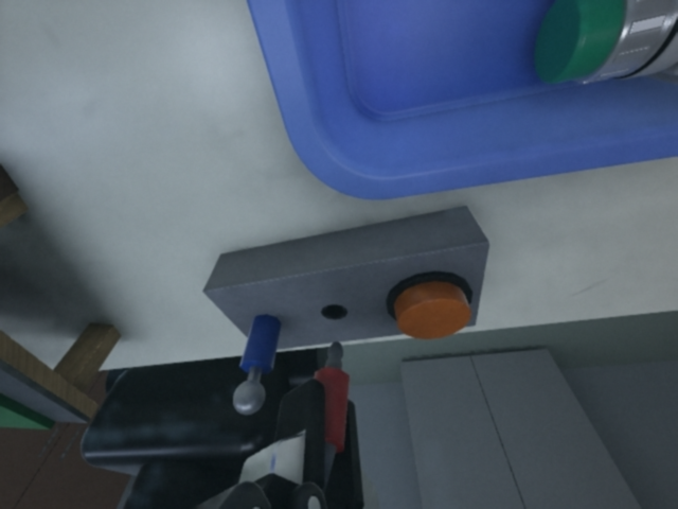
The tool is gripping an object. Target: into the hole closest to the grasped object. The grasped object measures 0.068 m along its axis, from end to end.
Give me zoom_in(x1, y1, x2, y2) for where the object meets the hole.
zoom_in(260, 280, 420, 440)
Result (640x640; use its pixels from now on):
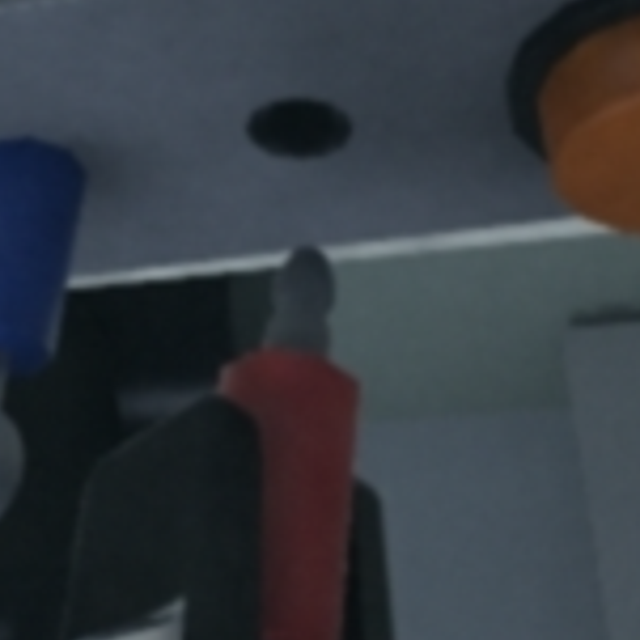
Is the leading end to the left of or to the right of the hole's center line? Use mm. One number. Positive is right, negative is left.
1.7
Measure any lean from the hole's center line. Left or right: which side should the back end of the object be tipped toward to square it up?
Right
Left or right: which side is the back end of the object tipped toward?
Left
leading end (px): x=309, y=257
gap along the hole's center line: 19.3 mm
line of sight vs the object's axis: 55 deg
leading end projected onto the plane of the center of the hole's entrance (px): x=311, y=131
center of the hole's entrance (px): x=299, y=129
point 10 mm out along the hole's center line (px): x=297, y=191
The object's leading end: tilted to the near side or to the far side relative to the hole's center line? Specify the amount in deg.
far side, 8 deg
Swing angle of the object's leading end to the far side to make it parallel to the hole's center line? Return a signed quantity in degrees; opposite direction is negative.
-8
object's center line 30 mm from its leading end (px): x=276, y=493
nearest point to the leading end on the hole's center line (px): x=296, y=254
